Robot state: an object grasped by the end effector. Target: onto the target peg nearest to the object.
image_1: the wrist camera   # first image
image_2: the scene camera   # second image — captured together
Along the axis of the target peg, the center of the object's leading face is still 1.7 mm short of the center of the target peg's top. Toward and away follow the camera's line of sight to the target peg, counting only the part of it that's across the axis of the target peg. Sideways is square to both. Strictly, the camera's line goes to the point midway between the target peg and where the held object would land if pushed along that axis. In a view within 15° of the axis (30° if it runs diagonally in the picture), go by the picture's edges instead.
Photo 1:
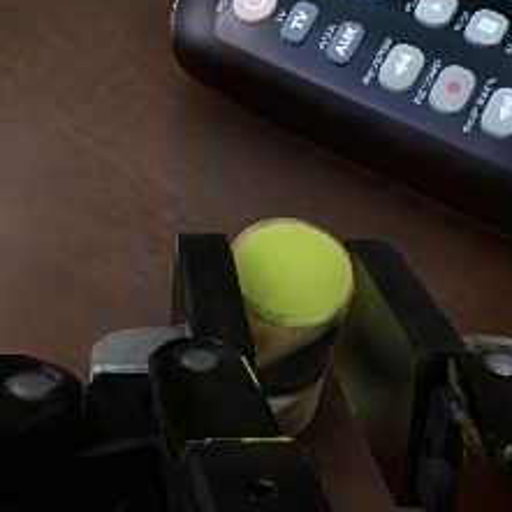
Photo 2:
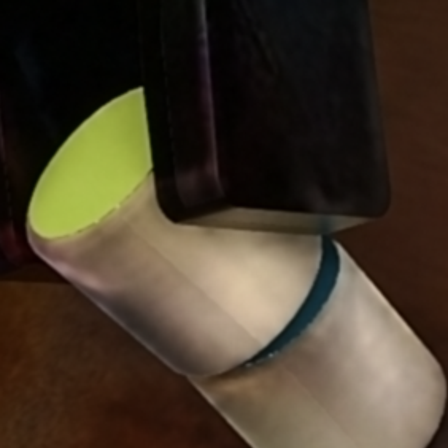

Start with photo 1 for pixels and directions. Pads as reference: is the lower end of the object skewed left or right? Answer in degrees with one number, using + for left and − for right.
0

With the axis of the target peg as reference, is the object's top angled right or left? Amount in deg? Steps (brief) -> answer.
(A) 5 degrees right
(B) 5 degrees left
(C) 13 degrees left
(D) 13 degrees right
Lower end at (270, 335)
10 mm back along its center line: (281, 302)
If it were straight, that would be at (275, 304)
The difference has a component of 5.3 px right
At about 6.86 px/mm, that's 5.3 / 6.86 = 0.8 mm
Its top leans asin(0.8 / 10) = 5° that way, so its lower end points left
=> A

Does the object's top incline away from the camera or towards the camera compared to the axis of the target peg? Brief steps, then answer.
If it were straight, the object would be seen about 27° from end-on
It's seen about 31° from end-on
Its top leans 31 - 27 = 4° away from the camera, so its lower end points towards the camera
=> Away

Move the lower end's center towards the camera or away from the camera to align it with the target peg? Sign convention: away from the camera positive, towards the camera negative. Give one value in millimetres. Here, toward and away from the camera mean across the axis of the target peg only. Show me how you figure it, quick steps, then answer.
Photo 1: lower end at (270, 335), target peg at (271, 343)
Photo 2: lower end at (244, 295), target peg at (255, 303)
Let g be the gap along the axis, d the offset away from photo 1's camera, and s the offset to the right in photo 1
s ≈ -0.3 mm
In photo 1 it looks 1.2 mm out along the axis: 0.44 g + 0.9 d = 1.2
In photo 2 it looks 1.2 mm out along the axis: 0.83 g - 0.27 d + 0.49 s = 1.2
Solving: g = 1.8 mm, d = 0.5 mm
=> -0.5

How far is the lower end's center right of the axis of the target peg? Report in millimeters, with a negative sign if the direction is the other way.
-0.3

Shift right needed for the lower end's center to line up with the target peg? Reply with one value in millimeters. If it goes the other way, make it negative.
0.3
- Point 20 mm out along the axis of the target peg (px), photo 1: (281, 280)
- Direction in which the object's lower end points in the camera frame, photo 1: [-0.07, 0.61, 0.79]
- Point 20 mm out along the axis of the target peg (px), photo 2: (125, 157)
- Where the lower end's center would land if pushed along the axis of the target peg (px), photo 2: (255, 307)
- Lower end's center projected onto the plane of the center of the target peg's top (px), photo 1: (269, 340)
